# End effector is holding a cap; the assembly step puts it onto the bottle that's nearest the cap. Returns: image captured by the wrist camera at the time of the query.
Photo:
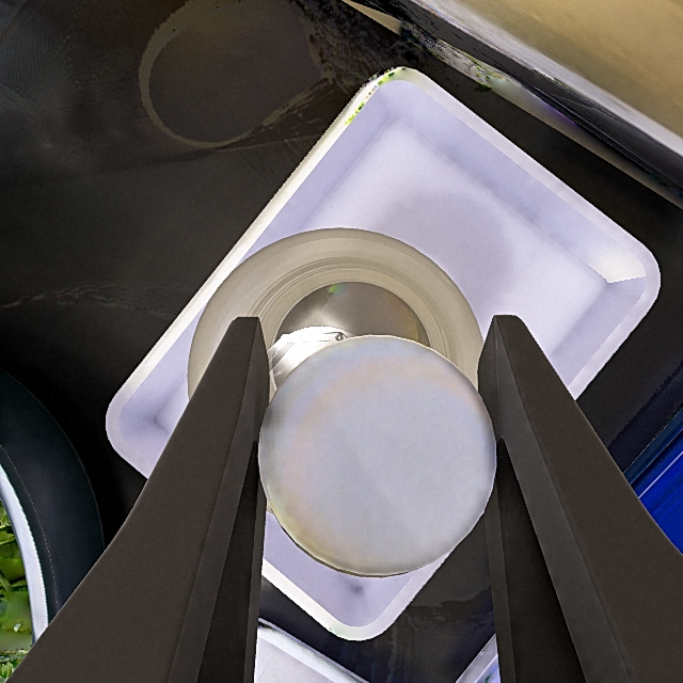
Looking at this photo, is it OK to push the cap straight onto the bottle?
Not yet. Tilt the cap's tail end 15 deg down in the image, pivoting on its leading end. Shift the cap 1.00 cm left and 0.73 cm up in the image. Then slide it straight on.
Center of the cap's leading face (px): [373, 460]
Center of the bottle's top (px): [314, 401]
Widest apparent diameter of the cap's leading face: 224 px
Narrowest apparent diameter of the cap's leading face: 218 px
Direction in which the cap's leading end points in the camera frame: [0.02, 0.26, 0.97]
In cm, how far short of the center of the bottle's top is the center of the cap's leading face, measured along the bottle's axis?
Hard to tell when looking along the axis: roughly 1.40 to 2.70 cm. A look from the side would settle it.
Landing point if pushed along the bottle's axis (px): [372, 443]
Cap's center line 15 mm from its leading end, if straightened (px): [374, 481]
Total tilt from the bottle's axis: 15 deg
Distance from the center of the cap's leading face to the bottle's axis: 1.24 cm
